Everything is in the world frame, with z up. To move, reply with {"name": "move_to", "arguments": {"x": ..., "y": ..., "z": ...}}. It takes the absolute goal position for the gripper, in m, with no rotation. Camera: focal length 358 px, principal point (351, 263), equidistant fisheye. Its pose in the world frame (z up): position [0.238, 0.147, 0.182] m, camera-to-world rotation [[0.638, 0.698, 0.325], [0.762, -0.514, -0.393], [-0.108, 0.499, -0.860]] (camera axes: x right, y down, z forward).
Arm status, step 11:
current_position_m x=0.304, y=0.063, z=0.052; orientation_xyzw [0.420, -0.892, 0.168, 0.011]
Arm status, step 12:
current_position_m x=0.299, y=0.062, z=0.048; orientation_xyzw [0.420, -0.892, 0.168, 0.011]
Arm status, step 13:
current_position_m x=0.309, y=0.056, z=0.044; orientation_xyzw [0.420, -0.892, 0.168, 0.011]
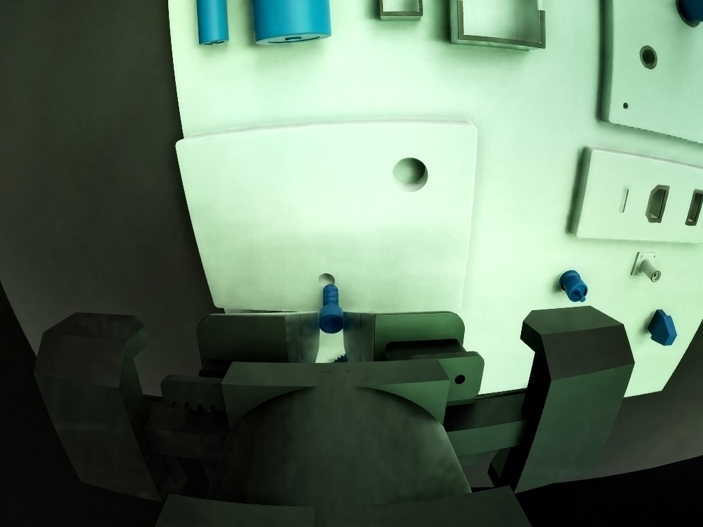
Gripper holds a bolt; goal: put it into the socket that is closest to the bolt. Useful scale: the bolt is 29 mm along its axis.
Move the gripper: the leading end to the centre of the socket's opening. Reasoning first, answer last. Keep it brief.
Now at x=0.309, y=0.056, z=0.044
Move by x=-0.005, y=0.001, z=-0.003
x: 0.309 - 0.005 = 0.304
y: 0.056 + 0.001 = 0.057
z: 0.044 - 0.003 = 0.041
Final answer: {"name": "move_to", "arguments": {"x": 0.304, "y": 0.057, "z": 0.041}}
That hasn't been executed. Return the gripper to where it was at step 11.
{"name": "move_to", "arguments": {"x": 0.304, "y": 0.063, "z": 0.052}}
